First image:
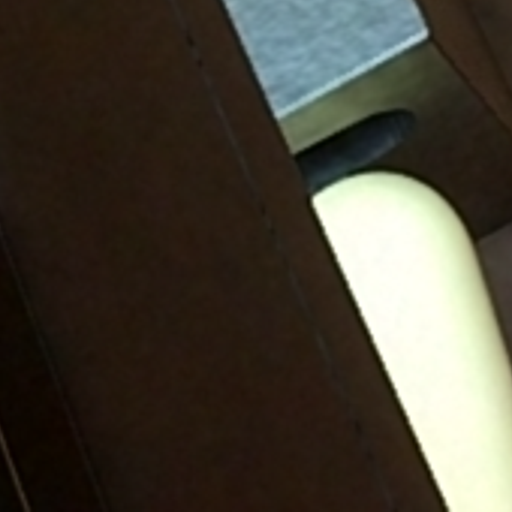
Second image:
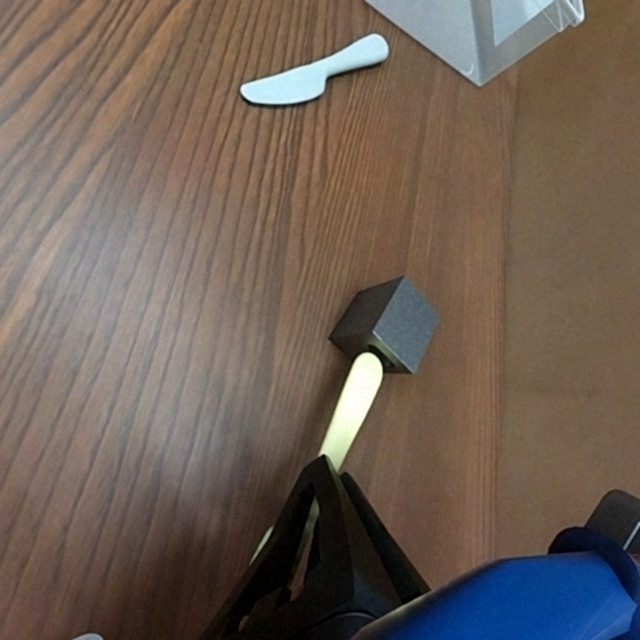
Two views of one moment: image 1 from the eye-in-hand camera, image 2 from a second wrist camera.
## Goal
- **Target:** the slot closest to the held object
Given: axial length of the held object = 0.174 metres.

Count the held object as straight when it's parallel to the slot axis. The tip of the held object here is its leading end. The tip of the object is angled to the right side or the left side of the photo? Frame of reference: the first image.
It is angled to the right side.

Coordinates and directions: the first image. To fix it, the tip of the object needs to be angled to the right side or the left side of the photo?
It needs to be angled to the left side.

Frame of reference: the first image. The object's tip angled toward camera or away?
away

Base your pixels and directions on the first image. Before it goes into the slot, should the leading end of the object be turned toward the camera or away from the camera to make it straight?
toward

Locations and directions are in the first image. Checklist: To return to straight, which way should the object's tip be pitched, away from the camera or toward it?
The tip should be pitched 8.9° toward the camera.

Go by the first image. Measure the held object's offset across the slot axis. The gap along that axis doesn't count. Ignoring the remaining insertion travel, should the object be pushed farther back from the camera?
No.

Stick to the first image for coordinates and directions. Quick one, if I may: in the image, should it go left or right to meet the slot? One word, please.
left
